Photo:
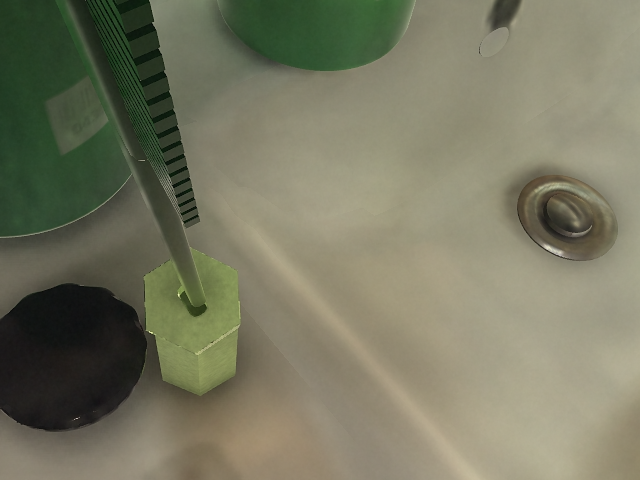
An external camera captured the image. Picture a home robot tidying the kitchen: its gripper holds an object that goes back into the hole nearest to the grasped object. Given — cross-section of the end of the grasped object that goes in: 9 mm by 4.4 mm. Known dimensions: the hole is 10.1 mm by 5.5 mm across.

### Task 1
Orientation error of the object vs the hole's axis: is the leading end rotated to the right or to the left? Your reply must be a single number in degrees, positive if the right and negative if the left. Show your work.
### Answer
Leading end at x=194, y=293
50 mm back along its center line: x=177, y=248
If it were straight, that would be at x=186, y=271
The difference has a component of 10.2 px to the left
At about 4.58 px/mm, that's 10.2 / 4.58 = 2.2 mm
Its rear end leans asin(2.2 / 50) = 3° that way, so its leading end points to the right
So: +3
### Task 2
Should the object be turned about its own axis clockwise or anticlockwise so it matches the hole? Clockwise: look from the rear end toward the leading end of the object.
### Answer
anticlockwise
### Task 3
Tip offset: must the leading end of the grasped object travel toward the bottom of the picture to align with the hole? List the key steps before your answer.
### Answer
Leading end at x=194, y=293, hole at x=192, y=299
Gap along the axis ≈ 0.6 mm
Pushed straight in, it lands at x=194, y=293
Its miss has a component of 6.4 px toward the top of the picture
Scale that way ≈ 3.44 px/mm
Offset = 6.4 / 3.44 = 1.9 mm
So: yes
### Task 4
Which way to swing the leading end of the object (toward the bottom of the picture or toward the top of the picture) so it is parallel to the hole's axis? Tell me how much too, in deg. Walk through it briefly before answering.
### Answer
Leading end at x=194, y=293
50 mm back along its center line: x=177, y=248
If it were straight, that would be at x=186, y=271
The difference has a component of 23.7 px toward the top of the picture
At about 4.46 px/mm, that's 23.7 / 4.46 = 5.3 mm
Its rear end leans asin(5.3 / 50) = 6° that way, so its leading end points toward the bottom of the picture
So: up, 6°
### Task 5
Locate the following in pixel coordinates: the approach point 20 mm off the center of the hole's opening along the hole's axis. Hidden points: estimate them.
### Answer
x=189, y=293
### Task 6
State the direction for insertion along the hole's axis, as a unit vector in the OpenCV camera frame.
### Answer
[-0.14, 0.17, 0.98]
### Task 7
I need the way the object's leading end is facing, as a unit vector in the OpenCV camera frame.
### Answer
[-0.09, 0.27, 0.96]
